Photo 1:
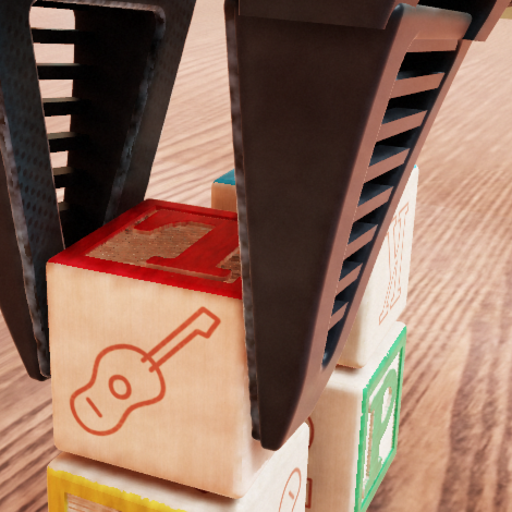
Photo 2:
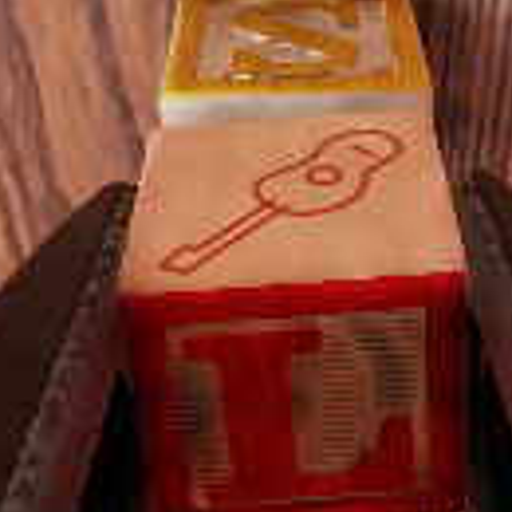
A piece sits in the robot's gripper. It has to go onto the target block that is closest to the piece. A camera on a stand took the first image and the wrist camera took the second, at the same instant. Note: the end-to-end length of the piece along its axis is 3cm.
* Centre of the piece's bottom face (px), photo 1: (189, 424)
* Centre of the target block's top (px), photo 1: (183, 440)
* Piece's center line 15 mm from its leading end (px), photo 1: (189, 335)
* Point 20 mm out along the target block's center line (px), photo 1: (184, 318)
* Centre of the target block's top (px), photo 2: (300, 208)
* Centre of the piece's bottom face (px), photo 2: (299, 229)
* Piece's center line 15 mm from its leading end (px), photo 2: (301, 313)
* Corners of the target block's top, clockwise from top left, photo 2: (155, 95), (436, 87), (427, 307), (178, 316)
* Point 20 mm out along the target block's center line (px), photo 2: (303, 322)
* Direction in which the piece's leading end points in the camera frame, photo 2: [-0.06, -0.47, 0.88]
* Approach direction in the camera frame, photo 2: [-0.06, -0.49, 0.87]
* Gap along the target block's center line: 1.9 mm
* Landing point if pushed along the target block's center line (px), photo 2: (299, 219)
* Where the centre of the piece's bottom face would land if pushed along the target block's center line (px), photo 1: (189, 435)
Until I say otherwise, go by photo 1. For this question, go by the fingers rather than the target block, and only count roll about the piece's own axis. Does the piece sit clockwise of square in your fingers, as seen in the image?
No
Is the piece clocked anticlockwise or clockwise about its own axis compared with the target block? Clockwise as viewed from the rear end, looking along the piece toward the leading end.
Anticlockwise
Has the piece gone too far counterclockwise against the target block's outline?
Yes
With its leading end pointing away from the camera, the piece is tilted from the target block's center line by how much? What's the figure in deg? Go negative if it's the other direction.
1
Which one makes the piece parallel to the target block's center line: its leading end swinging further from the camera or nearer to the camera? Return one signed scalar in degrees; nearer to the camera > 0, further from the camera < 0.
1
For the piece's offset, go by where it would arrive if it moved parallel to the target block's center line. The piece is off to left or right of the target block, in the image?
Right
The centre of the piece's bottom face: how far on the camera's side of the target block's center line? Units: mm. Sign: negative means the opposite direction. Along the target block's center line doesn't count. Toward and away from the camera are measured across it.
-1.3
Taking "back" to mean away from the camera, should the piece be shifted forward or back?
forward
